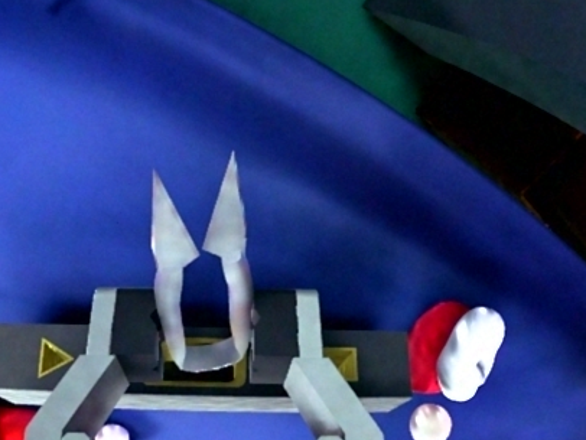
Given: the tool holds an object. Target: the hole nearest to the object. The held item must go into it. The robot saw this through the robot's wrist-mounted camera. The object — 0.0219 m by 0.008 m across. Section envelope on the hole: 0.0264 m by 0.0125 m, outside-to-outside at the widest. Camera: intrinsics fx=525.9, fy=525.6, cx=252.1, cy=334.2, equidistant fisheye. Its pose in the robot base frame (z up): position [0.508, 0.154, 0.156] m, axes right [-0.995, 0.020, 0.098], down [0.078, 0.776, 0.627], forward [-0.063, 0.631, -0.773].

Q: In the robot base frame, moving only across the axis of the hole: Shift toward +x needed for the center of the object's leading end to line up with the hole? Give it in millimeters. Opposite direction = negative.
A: 5.2
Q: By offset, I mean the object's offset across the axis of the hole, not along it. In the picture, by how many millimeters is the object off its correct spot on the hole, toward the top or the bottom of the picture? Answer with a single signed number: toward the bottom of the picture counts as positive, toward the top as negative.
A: -0.9 mm
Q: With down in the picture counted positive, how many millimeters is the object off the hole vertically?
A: -0.9 mm
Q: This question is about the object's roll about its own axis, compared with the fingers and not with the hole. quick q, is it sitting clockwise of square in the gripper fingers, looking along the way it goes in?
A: no
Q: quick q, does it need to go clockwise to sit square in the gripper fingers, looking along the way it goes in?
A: yes
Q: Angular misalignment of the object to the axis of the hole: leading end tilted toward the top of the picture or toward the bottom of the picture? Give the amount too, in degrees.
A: 1° down
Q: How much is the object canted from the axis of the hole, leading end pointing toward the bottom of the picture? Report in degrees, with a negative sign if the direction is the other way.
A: 1
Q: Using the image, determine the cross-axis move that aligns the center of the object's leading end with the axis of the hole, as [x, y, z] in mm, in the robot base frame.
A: [5.2, 0.1, 0.4]
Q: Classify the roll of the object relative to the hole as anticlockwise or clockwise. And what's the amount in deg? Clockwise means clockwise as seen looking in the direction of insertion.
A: 11° anticlockwise
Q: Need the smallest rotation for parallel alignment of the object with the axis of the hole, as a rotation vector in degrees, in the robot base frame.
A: [-1, 0, 0]
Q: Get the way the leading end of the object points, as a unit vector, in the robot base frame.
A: [0.02, 0.84, -0.55]
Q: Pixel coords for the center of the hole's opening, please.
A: [193, 361]
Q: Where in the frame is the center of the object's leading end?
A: [209, 357]
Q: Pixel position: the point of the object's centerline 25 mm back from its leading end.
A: [207, 332]
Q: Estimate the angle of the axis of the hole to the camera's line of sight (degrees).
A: 15
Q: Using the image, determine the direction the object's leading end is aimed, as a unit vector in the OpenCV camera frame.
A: [-0.05, 0.31, 0.95]
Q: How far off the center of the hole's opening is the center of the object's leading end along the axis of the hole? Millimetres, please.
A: Unclear when looking along the axis: about 0 to 15 mm. A look from the side would settle it.
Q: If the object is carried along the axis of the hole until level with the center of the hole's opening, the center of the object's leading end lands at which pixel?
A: [210, 359]
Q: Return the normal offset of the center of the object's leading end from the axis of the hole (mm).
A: 5.2
